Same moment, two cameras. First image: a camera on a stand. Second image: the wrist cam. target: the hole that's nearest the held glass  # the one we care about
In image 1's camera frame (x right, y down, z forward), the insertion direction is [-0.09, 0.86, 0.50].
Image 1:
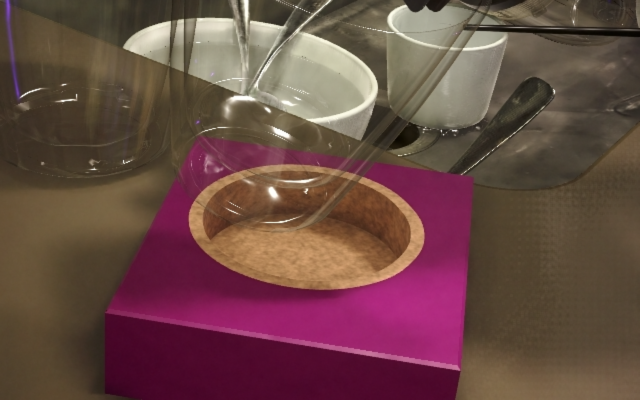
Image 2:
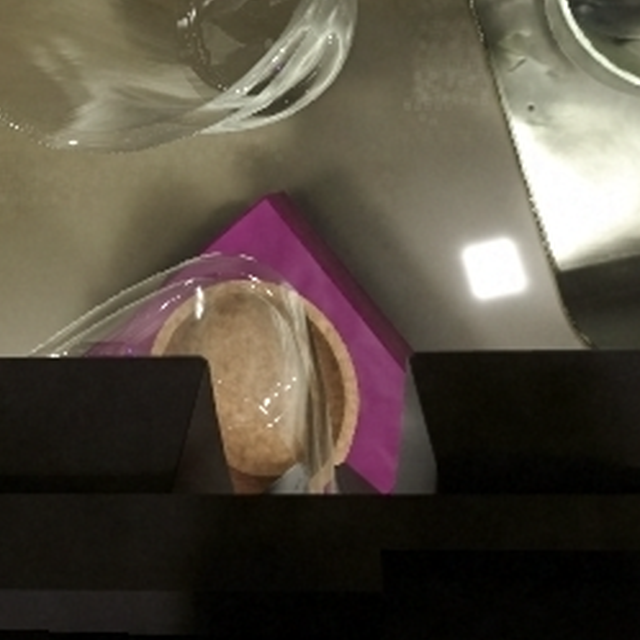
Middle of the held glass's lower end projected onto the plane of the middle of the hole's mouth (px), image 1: (250, 194)
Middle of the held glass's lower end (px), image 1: (251, 176)
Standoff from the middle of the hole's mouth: 6 mm
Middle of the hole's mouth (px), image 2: (248, 393)
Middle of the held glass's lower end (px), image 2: (230, 326)

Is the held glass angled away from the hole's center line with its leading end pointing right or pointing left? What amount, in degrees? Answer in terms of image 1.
Left, 14 degrees

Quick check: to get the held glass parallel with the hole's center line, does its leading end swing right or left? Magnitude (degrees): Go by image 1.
Right, 14 degrees
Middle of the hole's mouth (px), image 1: (307, 222)
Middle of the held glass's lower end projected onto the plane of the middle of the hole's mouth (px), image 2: (236, 321)
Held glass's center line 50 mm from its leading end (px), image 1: (309, 29)
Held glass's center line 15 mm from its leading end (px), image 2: (216, 355)
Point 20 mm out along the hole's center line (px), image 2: (227, 417)
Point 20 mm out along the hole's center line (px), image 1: (313, 156)

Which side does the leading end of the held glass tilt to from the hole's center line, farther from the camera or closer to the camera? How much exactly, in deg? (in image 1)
Farther, 11 degrees

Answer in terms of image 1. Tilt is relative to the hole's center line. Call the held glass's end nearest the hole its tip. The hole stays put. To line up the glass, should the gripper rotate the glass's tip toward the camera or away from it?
Rotate the tip 11° toward the camera.

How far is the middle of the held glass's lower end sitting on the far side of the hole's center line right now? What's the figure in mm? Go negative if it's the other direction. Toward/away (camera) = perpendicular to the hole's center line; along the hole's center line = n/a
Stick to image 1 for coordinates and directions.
12

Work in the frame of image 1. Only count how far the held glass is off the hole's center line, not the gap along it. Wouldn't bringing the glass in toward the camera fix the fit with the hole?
Yes

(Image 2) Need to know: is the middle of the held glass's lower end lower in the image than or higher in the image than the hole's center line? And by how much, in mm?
Higher, 19 mm

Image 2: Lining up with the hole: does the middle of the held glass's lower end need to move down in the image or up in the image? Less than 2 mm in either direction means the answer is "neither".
Down
